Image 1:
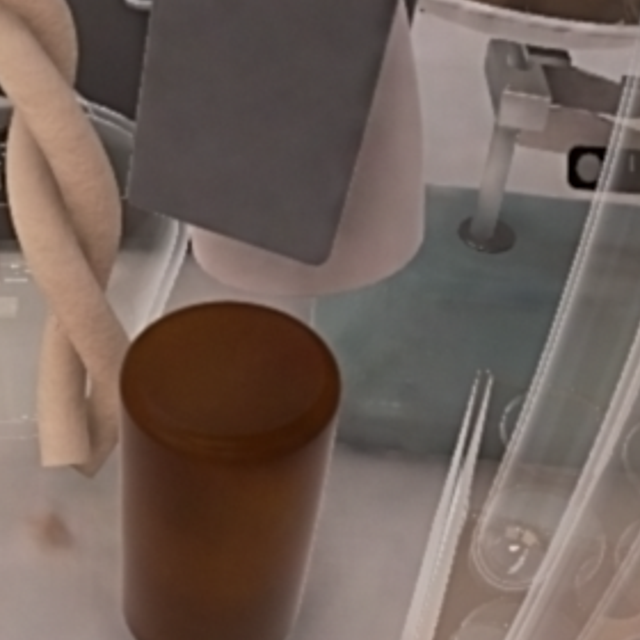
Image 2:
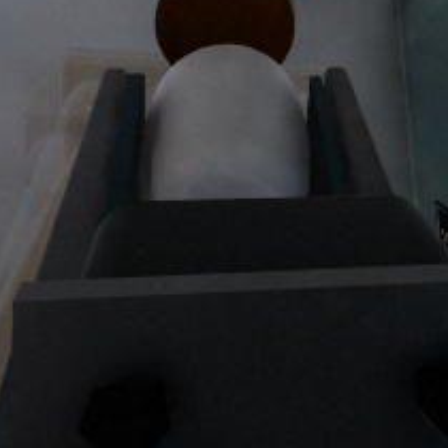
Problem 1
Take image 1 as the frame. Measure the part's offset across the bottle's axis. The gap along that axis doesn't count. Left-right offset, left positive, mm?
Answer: -8 mm

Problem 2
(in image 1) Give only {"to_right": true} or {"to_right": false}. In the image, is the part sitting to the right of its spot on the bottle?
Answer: {"to_right": true}

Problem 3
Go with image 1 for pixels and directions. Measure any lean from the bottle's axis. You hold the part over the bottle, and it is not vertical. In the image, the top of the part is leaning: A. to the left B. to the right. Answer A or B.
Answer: A

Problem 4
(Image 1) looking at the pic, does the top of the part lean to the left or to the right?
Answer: left

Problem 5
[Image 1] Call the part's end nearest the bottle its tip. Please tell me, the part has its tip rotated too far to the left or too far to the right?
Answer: Too far to the right.

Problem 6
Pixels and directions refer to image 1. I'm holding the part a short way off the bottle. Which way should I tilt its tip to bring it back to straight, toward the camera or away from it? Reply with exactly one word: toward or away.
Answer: away
